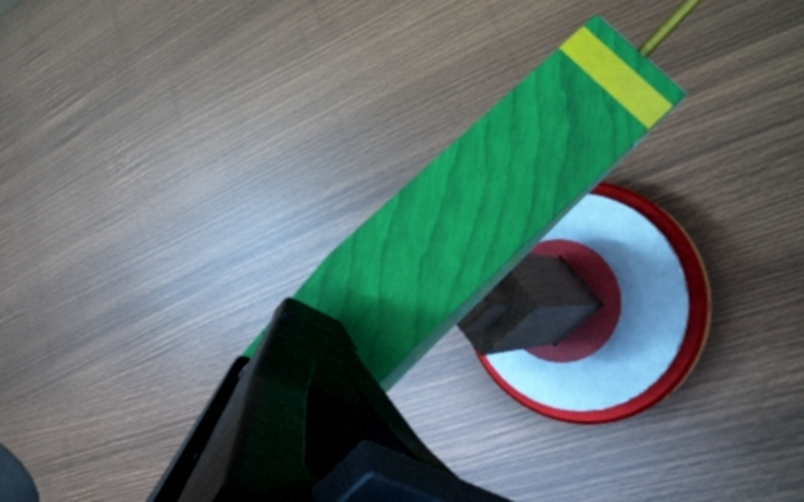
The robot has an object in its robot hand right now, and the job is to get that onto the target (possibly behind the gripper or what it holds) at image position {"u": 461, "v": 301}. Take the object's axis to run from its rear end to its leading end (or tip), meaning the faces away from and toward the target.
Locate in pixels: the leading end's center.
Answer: (406, 302)
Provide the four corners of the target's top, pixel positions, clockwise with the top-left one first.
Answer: (435, 298), (463, 273), (487, 304), (458, 329)
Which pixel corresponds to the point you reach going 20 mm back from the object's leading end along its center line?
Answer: (377, 320)
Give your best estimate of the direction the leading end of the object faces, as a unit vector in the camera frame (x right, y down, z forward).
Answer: [0.43, -0.12, 0.90]
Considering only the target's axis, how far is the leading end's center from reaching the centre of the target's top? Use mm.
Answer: 34.5 mm
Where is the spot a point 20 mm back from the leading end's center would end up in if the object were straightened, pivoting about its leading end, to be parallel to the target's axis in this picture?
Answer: (371, 302)
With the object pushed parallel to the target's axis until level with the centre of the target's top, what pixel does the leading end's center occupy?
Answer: (456, 302)
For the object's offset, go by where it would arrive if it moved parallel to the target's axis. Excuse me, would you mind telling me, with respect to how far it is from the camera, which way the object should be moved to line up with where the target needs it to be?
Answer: Nearer the camera
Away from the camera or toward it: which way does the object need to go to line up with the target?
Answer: toward
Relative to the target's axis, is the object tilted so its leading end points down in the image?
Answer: No
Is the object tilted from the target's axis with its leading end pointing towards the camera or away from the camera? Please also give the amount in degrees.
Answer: 4° away
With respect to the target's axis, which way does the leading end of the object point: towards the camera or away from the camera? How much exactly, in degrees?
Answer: 4° away
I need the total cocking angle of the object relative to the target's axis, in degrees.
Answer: 13
